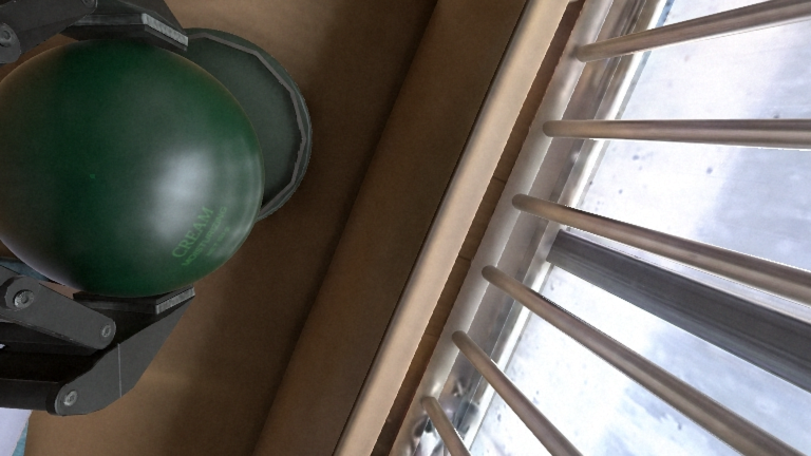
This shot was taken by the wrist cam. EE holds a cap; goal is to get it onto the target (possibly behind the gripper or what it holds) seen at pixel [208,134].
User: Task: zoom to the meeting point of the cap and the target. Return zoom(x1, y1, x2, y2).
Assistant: zoom(0, 0, 440, 440)
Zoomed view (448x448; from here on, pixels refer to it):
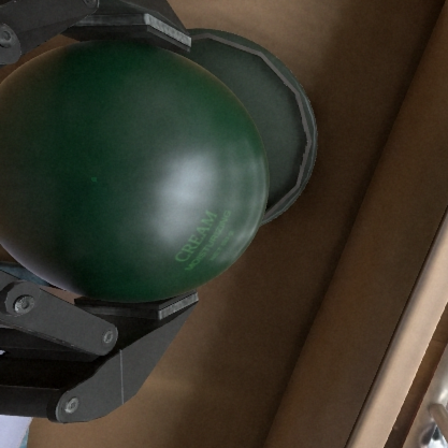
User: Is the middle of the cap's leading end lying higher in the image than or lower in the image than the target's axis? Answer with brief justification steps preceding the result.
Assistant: Leading end at [137, 176], target at [212, 137]
Gap along the axis ≈ 27.4 mm
Pushed straight on, it lands at [159, 167]
Its miss has a component of 30.0 px down in the image
Scale that way ≈ 2.85 px/mm
Offset = 30.0 / 2.85 = 10.5 mm
So: Lower
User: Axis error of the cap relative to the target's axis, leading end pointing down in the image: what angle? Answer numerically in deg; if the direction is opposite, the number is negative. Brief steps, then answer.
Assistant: Leading end at [137, 176]
20 mm back along its center line: [110, 177]
If it were straight, that would be at [114, 184]
The difference has a component of 6.7 px up in the image
At about 3.92 px/mm, that's 6.7 / 3.92 = 1.7 mm
Its tail end leans asin(1.7 / 20) = 5° that way, so its leading end points down in the image
So: 5
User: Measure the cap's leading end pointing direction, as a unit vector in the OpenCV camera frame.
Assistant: [-0.23, -0.14, 0.96]
